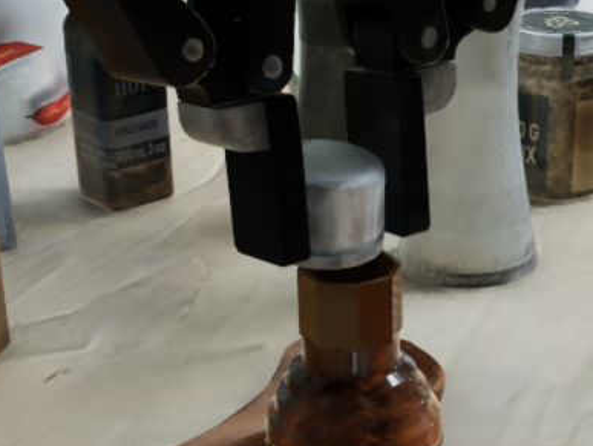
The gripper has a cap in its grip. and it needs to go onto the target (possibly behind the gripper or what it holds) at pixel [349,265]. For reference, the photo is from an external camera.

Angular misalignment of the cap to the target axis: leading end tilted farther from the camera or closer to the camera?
farther
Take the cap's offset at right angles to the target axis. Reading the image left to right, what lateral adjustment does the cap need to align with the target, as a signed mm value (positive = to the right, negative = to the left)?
+6.7 mm
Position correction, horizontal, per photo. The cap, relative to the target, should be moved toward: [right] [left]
Right
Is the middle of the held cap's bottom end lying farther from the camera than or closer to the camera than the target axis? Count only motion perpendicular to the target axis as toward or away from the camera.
farther
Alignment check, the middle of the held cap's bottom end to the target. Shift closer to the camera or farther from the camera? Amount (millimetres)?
closer, 3.7 mm
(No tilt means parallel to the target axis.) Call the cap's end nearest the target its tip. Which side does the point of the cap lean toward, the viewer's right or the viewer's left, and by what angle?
The viewer's left, 5°
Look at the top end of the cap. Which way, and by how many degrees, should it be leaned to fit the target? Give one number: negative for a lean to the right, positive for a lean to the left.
+5°
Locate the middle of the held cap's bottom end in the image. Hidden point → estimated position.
(319, 240)
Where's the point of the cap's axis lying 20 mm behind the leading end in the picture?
(325, 161)
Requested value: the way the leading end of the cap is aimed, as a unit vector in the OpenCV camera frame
[-0.06, 0.88, 0.47]
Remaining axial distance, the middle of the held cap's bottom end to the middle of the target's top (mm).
4.8 mm
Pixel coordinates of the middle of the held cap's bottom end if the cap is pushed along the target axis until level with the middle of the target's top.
(320, 260)
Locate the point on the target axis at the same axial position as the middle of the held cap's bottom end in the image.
(348, 246)
